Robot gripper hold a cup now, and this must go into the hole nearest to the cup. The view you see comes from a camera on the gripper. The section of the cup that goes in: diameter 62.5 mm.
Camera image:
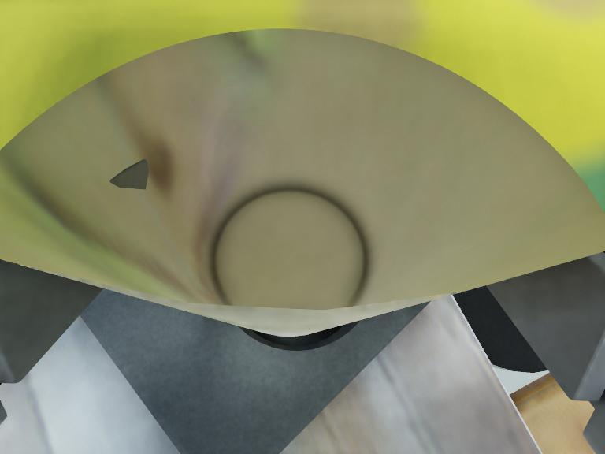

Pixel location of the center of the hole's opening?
(296, 264)
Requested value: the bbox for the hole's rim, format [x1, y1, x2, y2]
[214, 188, 378, 350]
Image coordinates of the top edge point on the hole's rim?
(297, 187)
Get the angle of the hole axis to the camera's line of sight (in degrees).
10
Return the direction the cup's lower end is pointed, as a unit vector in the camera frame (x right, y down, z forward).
[-0.04, 0.42, 0.91]
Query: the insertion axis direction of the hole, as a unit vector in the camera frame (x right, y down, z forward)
[-0.03, 0.27, 0.96]
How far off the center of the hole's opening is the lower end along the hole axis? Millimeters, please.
Hard to tell when looking along the axis: about 4 to 19 mm. A look from the side would help.
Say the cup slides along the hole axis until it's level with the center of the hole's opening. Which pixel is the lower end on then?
(289, 263)
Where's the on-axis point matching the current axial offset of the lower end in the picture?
(298, 256)
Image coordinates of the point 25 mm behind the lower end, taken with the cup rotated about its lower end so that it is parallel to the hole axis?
(289, 237)
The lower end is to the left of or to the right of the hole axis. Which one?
left
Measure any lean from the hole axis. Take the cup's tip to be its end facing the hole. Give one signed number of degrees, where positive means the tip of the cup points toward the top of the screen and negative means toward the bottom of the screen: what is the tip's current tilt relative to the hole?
-9
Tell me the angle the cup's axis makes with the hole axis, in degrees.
9
